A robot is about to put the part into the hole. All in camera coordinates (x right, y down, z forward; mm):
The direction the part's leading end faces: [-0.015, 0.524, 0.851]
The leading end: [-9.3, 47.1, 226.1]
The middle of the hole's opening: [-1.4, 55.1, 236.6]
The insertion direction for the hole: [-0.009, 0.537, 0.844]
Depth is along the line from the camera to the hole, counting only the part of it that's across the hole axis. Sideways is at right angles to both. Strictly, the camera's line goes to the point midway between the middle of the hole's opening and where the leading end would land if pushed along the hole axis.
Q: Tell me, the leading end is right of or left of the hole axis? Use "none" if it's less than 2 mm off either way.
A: Left
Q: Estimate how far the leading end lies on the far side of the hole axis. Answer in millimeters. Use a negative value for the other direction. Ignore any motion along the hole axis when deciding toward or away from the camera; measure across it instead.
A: 1
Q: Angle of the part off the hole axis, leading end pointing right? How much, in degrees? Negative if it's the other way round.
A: 0
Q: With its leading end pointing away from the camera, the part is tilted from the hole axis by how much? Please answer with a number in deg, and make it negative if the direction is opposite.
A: 1
